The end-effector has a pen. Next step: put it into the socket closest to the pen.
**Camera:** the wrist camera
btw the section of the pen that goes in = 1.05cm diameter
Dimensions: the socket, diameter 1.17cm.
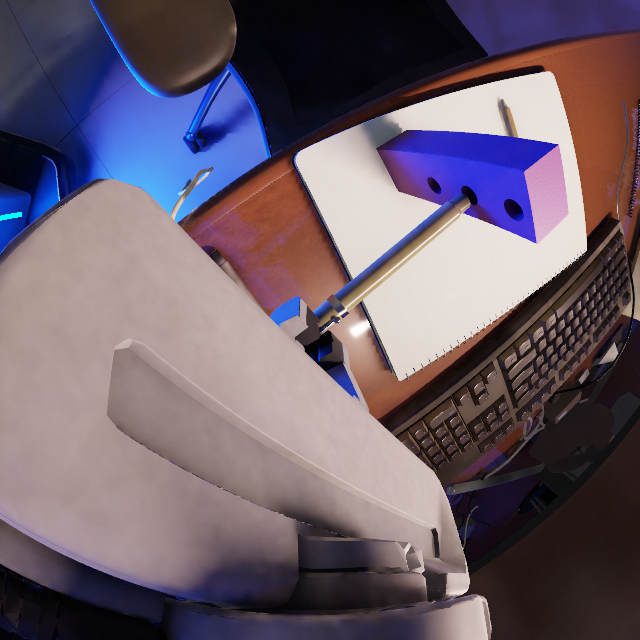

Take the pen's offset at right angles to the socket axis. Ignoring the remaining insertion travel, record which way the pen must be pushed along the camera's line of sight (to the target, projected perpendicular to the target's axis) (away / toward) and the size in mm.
Toward, 4.0 mm

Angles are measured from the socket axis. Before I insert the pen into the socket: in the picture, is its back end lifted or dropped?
Dropped

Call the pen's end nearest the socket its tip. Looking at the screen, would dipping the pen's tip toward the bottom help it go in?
Yes

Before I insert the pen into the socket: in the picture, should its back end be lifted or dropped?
Lifted
